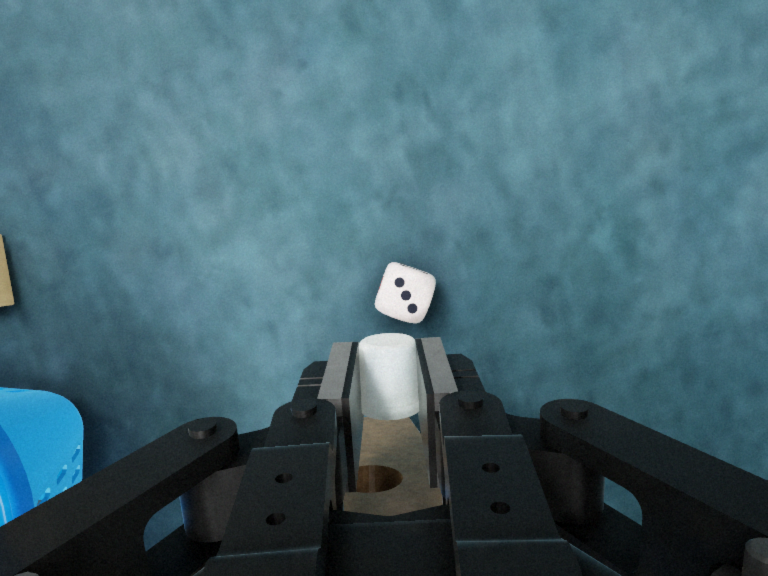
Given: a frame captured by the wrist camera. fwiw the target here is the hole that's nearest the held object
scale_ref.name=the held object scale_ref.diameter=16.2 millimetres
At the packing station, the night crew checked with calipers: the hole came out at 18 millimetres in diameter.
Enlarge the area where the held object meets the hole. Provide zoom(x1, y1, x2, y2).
zoom(240, 296, 520, 576)
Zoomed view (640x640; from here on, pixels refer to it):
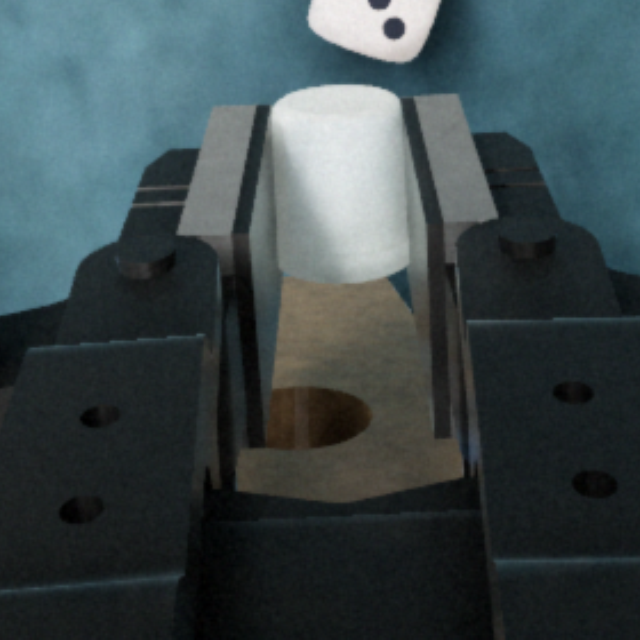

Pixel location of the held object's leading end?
[344, 256]

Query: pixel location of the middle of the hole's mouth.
[298, 416]

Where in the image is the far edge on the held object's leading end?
[342, 230]

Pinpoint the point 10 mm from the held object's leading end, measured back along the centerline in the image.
[340, 173]

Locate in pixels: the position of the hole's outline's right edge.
[372, 414]

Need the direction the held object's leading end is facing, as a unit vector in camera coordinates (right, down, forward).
[0.05, 0.98, 0.18]

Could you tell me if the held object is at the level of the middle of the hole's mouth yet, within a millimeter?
no

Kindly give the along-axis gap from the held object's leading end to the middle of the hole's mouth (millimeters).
22.3

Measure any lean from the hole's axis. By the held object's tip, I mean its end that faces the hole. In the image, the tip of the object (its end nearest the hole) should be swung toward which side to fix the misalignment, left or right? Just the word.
left

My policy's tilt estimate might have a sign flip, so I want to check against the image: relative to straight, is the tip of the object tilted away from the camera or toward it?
The tip is tilted away from the camera.

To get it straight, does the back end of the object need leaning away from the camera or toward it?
Away from the camera

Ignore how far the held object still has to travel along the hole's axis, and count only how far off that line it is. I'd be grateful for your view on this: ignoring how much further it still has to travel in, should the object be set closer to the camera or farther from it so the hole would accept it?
farther

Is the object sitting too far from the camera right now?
No
